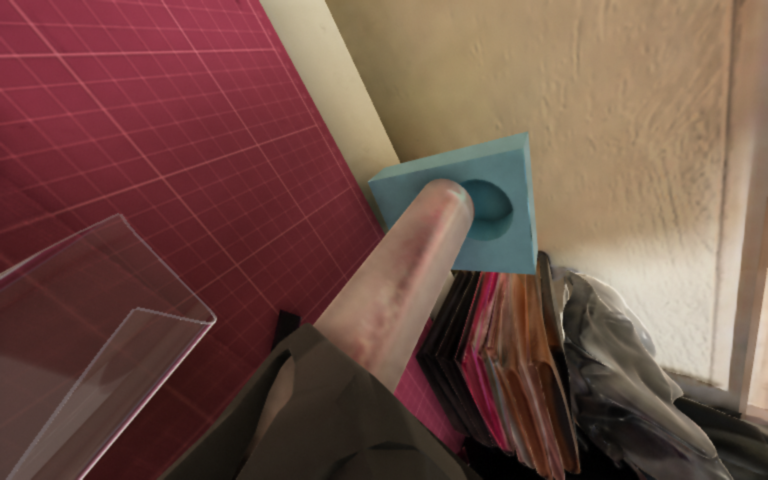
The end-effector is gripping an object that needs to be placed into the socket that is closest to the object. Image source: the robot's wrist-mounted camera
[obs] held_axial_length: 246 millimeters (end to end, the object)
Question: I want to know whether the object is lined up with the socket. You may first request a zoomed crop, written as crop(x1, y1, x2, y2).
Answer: crop(320, 110, 580, 370)
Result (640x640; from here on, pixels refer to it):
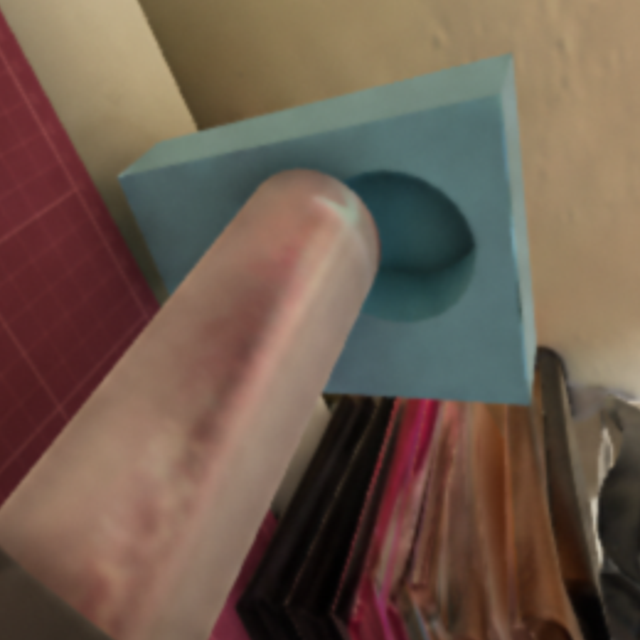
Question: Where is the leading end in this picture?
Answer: [311, 240]
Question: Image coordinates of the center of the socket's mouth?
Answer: [389, 252]
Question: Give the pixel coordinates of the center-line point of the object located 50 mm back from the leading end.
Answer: [243, 351]
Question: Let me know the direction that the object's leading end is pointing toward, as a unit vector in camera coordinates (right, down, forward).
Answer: [0.49, -0.60, 0.63]
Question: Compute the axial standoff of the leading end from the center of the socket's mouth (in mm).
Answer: 2.1 mm
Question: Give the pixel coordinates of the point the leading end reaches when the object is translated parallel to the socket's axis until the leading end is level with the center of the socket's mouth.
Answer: [313, 236]
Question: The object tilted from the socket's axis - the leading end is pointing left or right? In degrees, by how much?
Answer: Right, 1°
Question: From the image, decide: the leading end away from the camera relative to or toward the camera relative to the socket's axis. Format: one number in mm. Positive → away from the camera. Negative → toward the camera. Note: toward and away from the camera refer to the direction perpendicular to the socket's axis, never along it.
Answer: 5.2
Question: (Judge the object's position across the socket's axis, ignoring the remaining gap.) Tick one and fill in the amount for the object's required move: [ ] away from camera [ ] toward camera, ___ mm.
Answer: Toward camera, 5.2 mm
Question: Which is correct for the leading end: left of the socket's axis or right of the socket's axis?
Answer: Left
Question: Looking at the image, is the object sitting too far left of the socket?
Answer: Yes
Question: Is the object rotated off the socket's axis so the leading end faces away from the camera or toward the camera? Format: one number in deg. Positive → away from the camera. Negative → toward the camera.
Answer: -1
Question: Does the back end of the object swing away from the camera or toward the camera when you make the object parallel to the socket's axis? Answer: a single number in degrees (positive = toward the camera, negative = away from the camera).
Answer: 1
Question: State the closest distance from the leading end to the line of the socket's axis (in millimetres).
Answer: 21.0 mm
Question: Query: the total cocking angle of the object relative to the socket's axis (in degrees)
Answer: 1°
